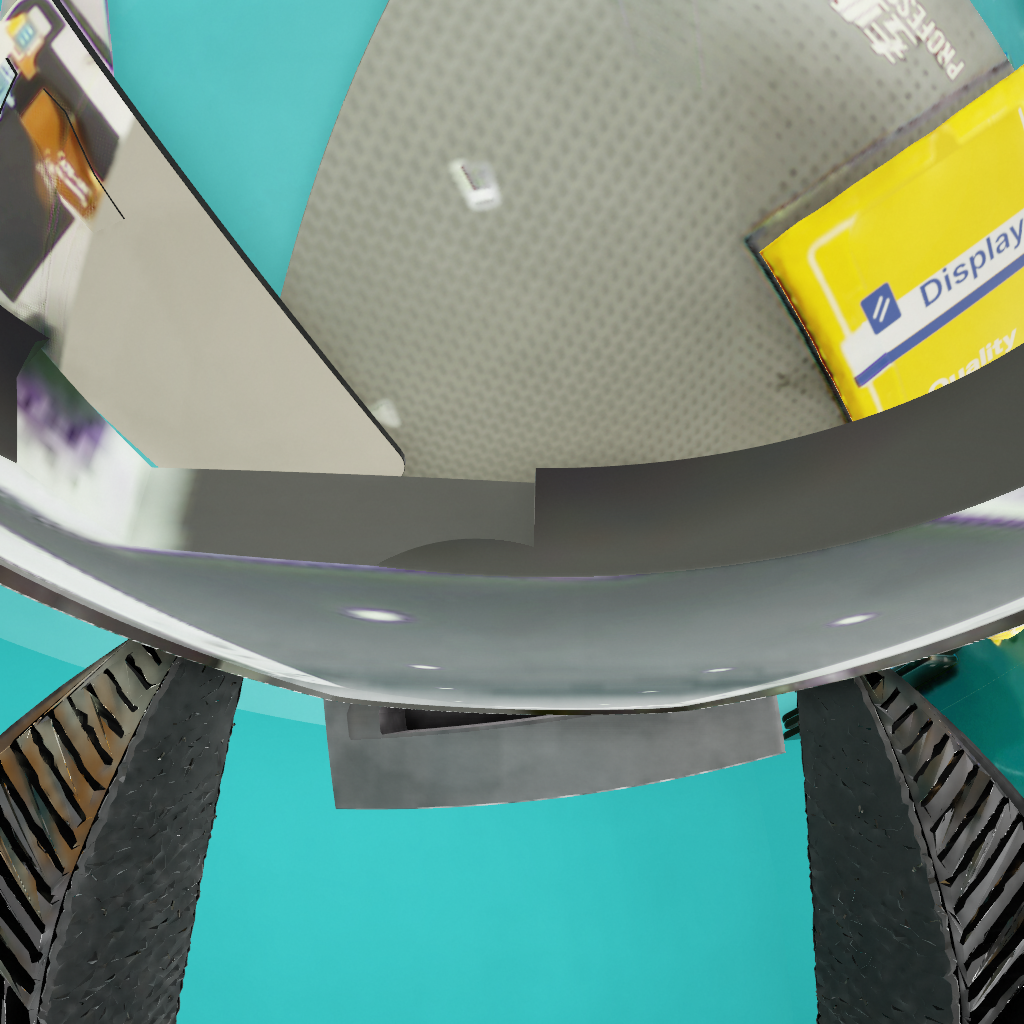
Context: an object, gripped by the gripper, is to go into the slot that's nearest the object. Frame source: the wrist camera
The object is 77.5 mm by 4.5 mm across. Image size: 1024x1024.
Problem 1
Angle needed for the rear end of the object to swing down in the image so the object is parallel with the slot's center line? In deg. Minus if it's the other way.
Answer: 5

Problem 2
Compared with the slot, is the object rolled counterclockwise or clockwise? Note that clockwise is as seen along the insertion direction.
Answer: Clockwise

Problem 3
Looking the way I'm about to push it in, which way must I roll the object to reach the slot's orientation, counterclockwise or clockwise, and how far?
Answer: Counterclockwise, 9°.

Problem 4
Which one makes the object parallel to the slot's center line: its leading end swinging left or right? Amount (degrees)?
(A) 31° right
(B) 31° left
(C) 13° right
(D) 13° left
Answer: C

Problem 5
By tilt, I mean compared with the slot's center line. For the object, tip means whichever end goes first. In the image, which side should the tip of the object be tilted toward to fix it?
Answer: Right
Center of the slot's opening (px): (530, 702)
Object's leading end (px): (510, 704)
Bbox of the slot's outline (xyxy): [377, 657, 695, 734]
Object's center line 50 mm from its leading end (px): (528, 683)
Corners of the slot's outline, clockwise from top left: (377, 702), (689, 657), (695, 691), (380, 734)
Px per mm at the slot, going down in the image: 3.9
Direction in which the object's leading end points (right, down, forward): [-0.05, 0.40, 0.91]
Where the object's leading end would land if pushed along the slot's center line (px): (523, 702)
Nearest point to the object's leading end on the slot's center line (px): (518, 705)
